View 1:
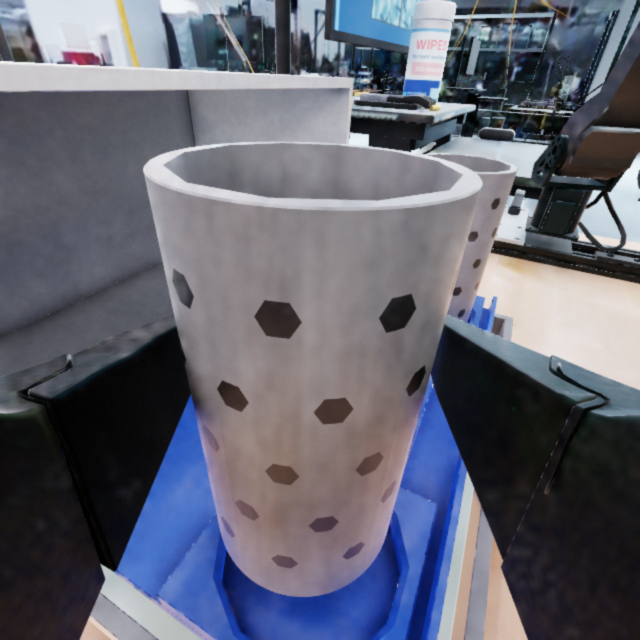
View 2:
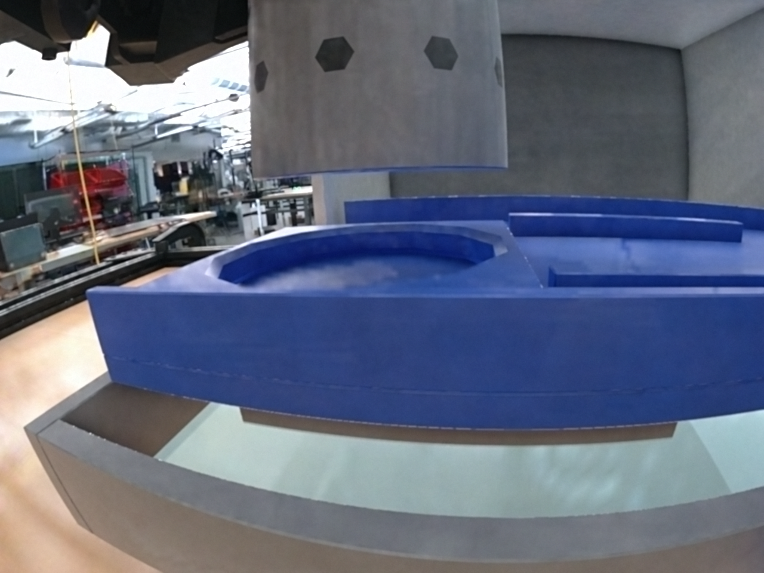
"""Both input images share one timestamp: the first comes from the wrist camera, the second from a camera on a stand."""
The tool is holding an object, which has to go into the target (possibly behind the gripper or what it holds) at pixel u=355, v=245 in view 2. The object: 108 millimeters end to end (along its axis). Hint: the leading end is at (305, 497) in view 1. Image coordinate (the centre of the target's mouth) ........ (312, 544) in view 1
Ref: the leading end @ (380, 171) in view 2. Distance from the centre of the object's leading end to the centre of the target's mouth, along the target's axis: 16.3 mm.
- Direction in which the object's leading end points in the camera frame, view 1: [-0.04, 0.84, 0.54]
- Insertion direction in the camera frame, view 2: [0.07, 0.96, 0.28]
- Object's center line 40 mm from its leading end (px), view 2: (372, 10)
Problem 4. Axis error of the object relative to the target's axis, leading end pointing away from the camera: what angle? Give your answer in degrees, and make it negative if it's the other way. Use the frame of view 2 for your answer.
-0.2
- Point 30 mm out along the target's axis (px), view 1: (314, 497)
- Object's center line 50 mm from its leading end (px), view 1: (308, 392)
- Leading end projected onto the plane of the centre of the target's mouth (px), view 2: (384, 239)
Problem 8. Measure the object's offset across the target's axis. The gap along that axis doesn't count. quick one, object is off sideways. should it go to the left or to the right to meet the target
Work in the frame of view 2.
to the left
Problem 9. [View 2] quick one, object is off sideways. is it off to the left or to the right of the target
to the right
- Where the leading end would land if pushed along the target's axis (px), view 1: (304, 521)
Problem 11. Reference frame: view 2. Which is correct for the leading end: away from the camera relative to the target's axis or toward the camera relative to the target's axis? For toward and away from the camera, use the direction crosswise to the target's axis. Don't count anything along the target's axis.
Away
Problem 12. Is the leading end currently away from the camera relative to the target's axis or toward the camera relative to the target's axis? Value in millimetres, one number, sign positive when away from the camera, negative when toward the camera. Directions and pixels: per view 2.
4.5
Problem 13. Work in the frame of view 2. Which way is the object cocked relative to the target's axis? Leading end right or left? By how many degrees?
Left, 1.2°
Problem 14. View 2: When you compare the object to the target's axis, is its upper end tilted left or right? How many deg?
Right, 1.2°
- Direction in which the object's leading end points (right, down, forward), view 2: [0.04, 0.96, 0.28]
